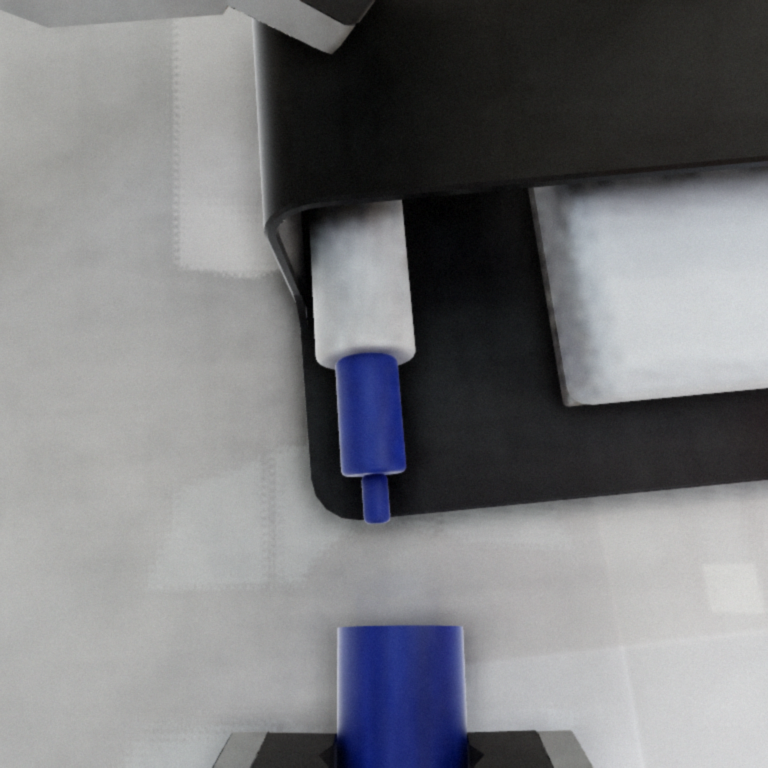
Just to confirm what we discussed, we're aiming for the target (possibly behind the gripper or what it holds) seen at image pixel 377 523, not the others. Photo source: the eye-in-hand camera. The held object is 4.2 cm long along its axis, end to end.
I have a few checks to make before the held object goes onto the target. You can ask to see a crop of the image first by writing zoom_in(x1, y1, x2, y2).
zoom_in(150, 388, 530, 768)
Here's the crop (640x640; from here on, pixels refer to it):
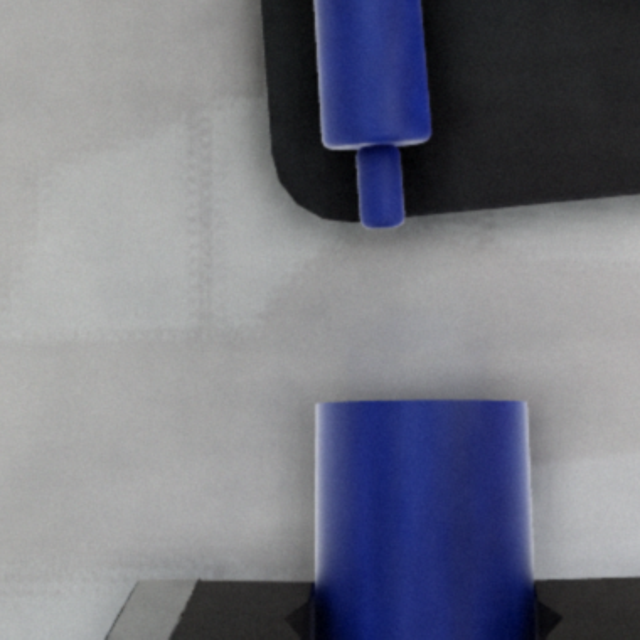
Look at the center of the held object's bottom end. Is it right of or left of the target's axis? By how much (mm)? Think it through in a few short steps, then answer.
Leading end at [421, 403], target at [383, 228]
Gap along the axis ≈ 15.4 mm
Pushed straight on, it lands at [405, 227]
Its miss has a component of 22.1 px right
Scale that way ≈ 10.44 px/mm
Offset = 22.1 / 10.44 = 2.1 mm
So: right, 2.1 mm
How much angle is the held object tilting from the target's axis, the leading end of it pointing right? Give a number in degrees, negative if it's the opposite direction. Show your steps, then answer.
Leading end at [421, 403]
10 mm back along its center line: [423, 531]
If it were straight, that would be at [432, 524]
The difference has a component of 9.5 px left
At about 11.53 px/mm, that's 9.5 / 11.53 = 0.8 mm
Its rear end leans asin(0.8 / 10) = 5° that way, so its leading end points right
So: 5
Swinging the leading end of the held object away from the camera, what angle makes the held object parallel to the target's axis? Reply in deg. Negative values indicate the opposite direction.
-14
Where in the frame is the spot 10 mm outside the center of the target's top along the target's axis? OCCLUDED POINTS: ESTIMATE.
[392, 335]
